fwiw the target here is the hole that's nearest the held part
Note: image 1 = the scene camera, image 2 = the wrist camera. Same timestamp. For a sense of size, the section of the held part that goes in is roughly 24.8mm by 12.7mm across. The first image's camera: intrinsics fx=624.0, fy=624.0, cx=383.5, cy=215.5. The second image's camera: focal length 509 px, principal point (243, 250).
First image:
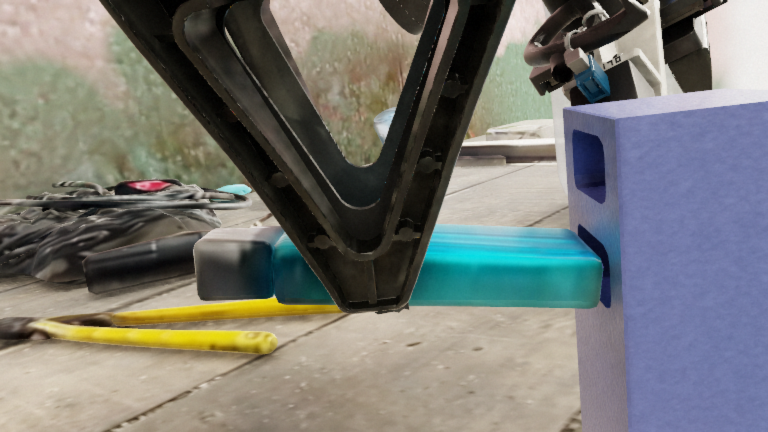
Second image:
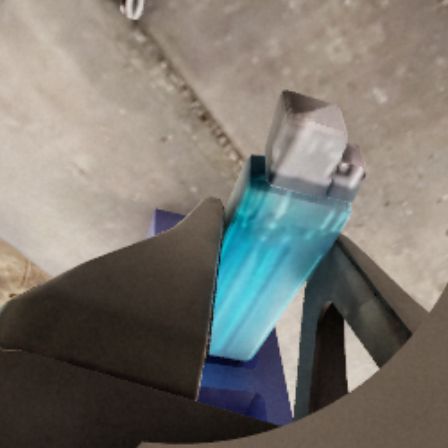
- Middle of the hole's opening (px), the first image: (592, 264)
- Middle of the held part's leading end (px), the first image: (589, 267)
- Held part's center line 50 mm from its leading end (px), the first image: (356, 264)
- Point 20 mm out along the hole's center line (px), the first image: (499, 273)
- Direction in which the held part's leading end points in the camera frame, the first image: [1.00, 0.01, 0.01]
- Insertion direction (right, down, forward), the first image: [0.99, -0.10, -0.08]
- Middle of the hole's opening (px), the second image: (217, 346)
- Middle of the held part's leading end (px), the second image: (213, 342)
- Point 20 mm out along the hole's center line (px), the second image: (240, 301)
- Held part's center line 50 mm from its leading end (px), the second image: (269, 229)
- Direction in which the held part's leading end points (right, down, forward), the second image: [-0.30, 0.65, 0.70]
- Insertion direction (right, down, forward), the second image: [-0.35, 0.73, 0.58]
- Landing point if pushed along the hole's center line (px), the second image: (212, 345)
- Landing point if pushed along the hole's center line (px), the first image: (594, 267)
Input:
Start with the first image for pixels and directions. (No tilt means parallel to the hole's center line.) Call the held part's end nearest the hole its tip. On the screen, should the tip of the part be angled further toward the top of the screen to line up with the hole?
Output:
Yes
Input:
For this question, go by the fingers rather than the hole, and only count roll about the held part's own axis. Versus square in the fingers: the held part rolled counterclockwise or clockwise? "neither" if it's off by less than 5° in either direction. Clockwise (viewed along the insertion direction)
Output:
Counterclockwise
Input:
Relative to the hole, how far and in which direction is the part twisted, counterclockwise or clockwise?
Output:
It's twisted 2° clockwise.
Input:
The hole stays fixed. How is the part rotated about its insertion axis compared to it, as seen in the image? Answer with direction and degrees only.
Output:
clockwise 2 degrees
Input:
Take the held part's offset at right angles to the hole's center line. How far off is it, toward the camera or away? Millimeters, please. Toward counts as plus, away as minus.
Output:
+2 mm
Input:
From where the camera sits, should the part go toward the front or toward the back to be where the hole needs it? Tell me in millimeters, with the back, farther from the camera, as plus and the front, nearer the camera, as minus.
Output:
+2 mm
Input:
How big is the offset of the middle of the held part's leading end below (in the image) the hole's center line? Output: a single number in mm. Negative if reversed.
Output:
1
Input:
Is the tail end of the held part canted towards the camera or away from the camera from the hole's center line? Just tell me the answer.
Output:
Towards
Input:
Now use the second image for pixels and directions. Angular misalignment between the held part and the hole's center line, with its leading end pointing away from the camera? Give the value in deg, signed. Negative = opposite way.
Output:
9
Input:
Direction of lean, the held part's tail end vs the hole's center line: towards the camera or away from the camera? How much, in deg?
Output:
Towards, 9°
